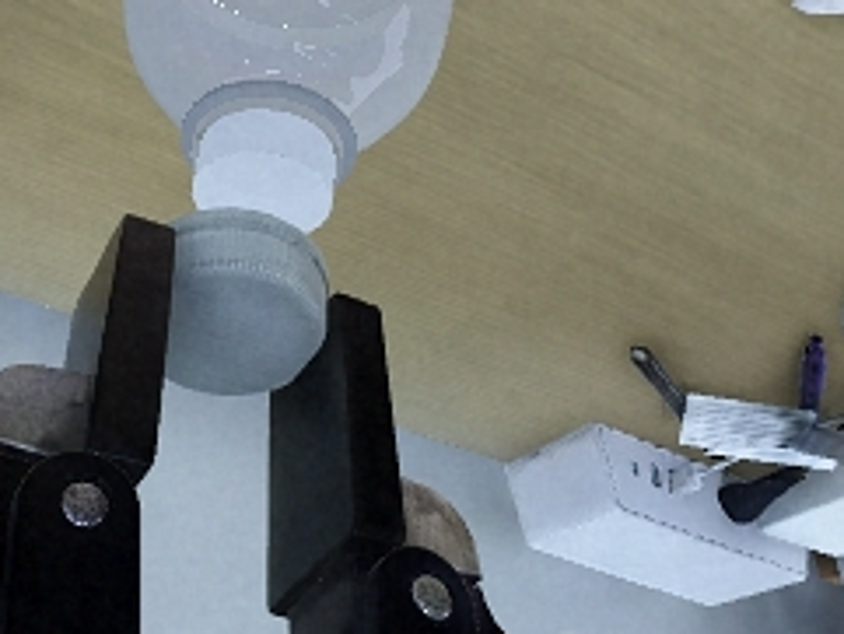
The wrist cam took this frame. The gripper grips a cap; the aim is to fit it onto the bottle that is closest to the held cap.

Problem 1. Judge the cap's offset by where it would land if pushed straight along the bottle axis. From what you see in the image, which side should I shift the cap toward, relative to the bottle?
The right
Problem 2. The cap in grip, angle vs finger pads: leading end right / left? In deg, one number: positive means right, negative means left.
0
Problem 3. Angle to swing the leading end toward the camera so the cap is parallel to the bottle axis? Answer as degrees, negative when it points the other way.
10
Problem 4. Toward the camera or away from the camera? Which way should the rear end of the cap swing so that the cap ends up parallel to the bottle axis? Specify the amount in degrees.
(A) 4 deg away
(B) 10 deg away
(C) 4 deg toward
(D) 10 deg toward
B
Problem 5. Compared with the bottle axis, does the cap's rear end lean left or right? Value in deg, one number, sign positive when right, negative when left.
3
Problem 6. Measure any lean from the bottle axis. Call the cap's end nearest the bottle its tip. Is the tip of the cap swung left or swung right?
It's swung left.
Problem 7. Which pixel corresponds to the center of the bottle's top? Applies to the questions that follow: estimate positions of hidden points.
(261, 199)
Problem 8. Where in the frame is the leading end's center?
(231, 278)
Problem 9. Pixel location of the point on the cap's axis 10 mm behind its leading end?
(228, 331)
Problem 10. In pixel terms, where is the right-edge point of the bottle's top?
(332, 208)
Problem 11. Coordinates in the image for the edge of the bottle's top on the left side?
(191, 189)
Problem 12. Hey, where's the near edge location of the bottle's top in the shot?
(268, 152)
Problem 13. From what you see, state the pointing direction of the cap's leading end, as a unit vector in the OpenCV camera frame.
[0.01, -0.63, 0.77]
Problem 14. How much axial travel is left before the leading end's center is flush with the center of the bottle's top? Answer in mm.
16.0 mm
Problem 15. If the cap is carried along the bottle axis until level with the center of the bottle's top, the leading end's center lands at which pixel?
(243, 194)
